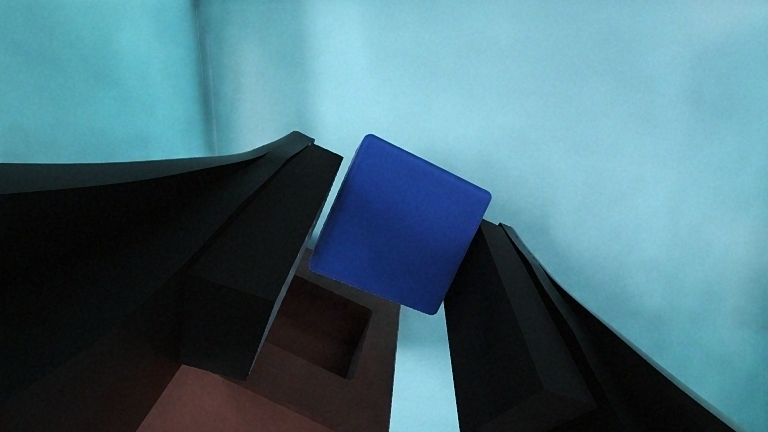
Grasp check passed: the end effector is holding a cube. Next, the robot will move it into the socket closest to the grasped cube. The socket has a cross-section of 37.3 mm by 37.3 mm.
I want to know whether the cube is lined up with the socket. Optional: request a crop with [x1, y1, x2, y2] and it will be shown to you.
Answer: [170, 42, 560, 432]
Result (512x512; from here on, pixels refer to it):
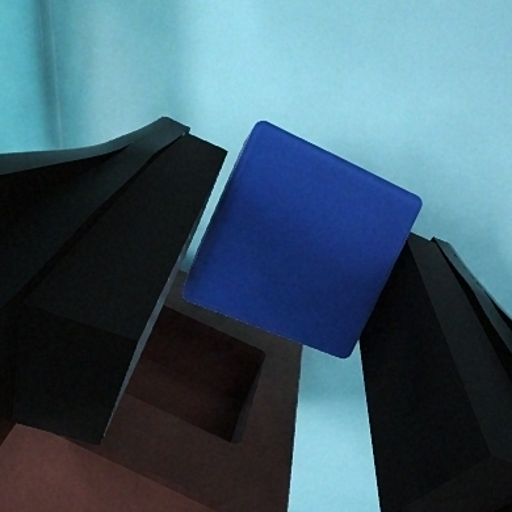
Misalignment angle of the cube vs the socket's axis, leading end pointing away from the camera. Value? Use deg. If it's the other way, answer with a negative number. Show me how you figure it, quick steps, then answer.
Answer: If it were straight, the cube would be seen about 68° from end-on
It's seen about 74° from end-on
Its rear end leans 74 - 68 = 6° away from the camera, so its leading end points towards the camera
So: -6
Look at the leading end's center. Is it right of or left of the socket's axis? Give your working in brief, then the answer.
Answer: Leading end at (259, 302), socket at (184, 356)
Gap along the axis ≈ 20.7 mm
Pushed straight in, it lands at (224, 379)
Its miss has a component of 45.6 px right
Scale that way ≈ 4.25 px/mm
Offset = 45.6 / 4.25 = 10.7 mm
So: right
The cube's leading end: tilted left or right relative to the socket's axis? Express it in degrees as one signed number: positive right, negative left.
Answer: -1
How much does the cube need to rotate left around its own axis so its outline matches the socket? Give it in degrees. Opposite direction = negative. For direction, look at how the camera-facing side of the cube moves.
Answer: 13
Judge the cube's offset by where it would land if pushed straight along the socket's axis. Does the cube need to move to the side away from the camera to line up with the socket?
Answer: Yes
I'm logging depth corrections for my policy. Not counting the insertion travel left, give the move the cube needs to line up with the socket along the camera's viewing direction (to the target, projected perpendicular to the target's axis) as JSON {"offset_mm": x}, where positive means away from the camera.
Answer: {"offset_mm": 2.2}
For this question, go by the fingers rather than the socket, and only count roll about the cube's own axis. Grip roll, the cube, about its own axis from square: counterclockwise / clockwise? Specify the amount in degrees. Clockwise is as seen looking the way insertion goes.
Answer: 0°
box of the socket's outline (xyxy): [62, 298, 267, 446]
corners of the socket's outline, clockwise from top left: (62, 363), (149, 298), (267, 352), (239, 446)
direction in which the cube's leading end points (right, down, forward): [-0.41, 0.91, 0.07]
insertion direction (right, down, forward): [-0.40, 0.90, 0.18]
